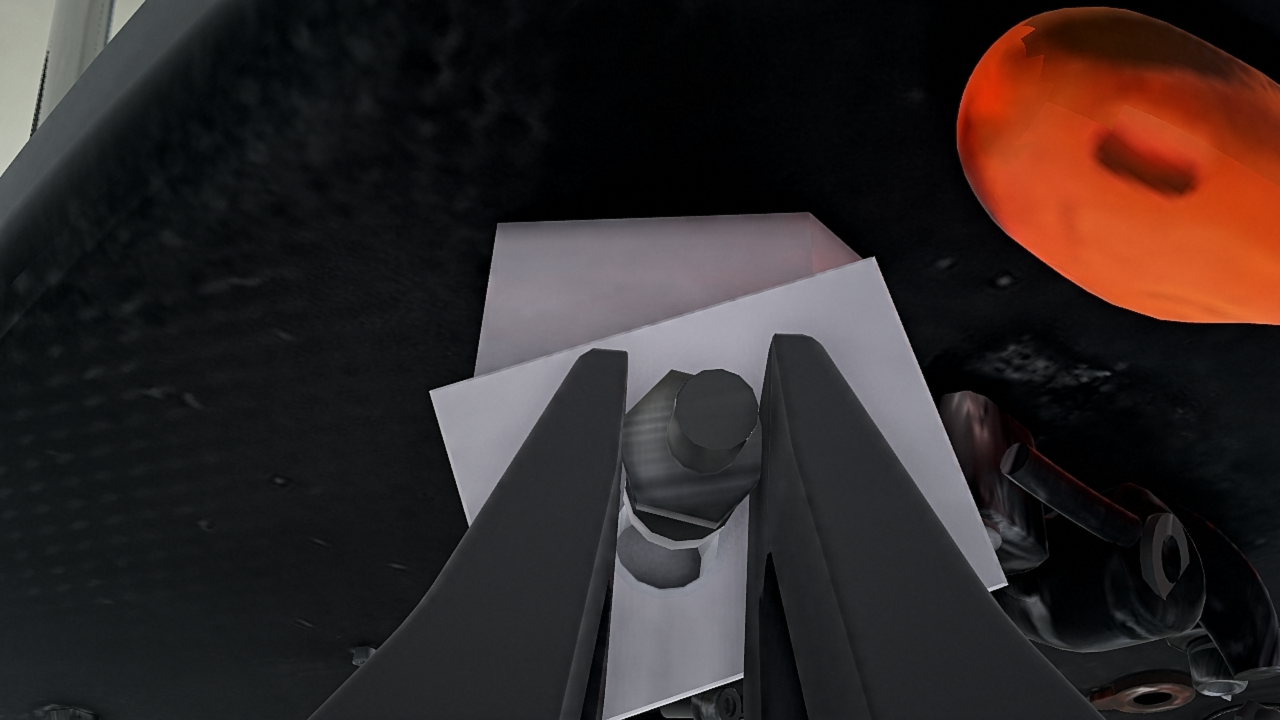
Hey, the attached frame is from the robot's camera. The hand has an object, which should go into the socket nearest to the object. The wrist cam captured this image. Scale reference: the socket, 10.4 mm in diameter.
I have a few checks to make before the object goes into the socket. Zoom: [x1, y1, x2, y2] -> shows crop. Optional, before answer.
[530, 380, 820, 670]
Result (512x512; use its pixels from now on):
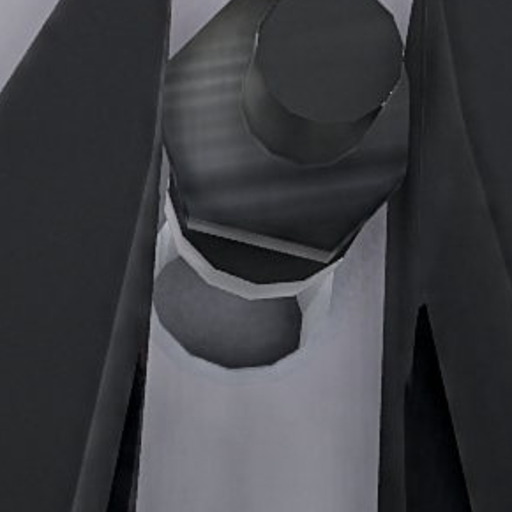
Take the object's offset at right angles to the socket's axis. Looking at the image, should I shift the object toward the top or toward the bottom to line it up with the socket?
Shift it toward the bottom of the image.
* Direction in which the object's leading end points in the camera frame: [-0.04, 0.28, 0.96]
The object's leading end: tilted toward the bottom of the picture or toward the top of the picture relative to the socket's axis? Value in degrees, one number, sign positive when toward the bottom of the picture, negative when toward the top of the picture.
-1
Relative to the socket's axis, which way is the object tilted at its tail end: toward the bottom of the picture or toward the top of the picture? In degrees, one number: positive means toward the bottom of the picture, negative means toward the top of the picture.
1
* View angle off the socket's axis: 9°
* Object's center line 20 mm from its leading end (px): [296, 122]
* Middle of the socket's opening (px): [240, 275]
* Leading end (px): [260, 205]
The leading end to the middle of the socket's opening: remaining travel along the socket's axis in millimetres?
Unclear when looking along the axis: about 8 to 22 mm. A side view would settle it.
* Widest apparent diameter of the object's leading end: 194 px
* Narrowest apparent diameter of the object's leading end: 186 px
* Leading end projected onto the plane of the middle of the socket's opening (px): [245, 246]
